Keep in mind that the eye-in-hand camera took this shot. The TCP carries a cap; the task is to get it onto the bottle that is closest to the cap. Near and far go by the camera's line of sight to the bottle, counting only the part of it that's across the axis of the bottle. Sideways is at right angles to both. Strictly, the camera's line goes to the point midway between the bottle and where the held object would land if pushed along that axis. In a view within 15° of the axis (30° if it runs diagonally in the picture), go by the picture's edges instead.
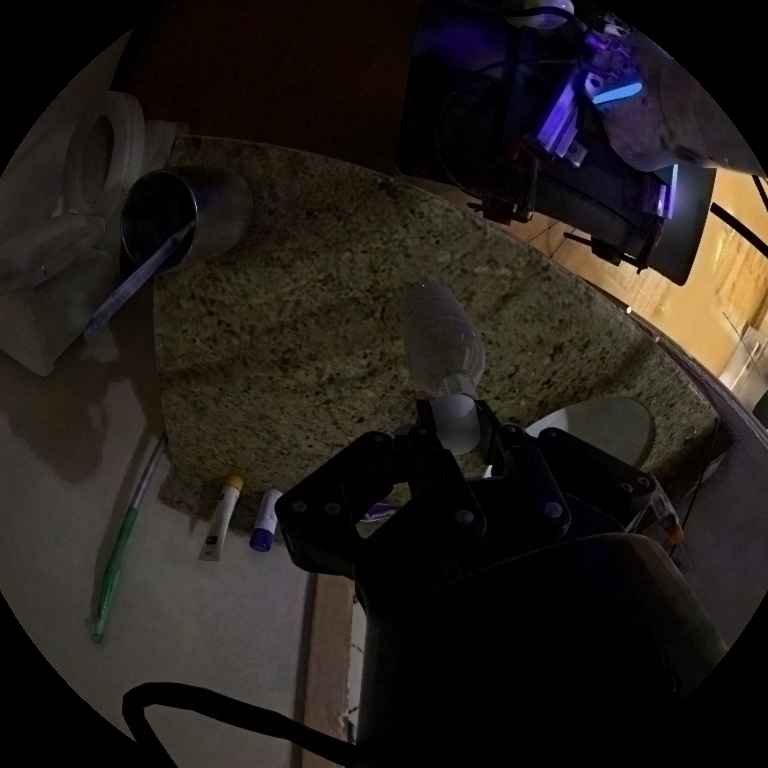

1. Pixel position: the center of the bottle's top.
(461, 406)

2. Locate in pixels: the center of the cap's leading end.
(451, 410)

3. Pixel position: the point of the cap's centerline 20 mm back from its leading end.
(455, 439)

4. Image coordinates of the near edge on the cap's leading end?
(445, 394)

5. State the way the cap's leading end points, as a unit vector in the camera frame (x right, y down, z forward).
[0.02, -0.70, 0.71]

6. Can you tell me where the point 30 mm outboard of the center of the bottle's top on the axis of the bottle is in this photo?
(472, 443)

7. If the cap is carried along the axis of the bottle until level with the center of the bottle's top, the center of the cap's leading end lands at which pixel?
(449, 405)

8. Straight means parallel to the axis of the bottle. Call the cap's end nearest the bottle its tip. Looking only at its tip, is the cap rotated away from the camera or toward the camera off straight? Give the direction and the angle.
Toward the camera, 8°

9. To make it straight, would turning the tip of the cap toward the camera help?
No

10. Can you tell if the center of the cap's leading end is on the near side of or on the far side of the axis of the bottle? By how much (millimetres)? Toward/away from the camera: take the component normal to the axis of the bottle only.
near side, 3.8 mm

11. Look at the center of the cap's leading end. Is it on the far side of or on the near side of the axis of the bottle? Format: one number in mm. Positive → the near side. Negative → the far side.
3.8

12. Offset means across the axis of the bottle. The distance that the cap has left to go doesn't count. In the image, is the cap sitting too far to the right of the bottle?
No

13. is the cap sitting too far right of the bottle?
no

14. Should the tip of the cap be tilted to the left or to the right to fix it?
The tip should be tilted to the left.

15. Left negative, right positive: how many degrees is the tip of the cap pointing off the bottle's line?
4°
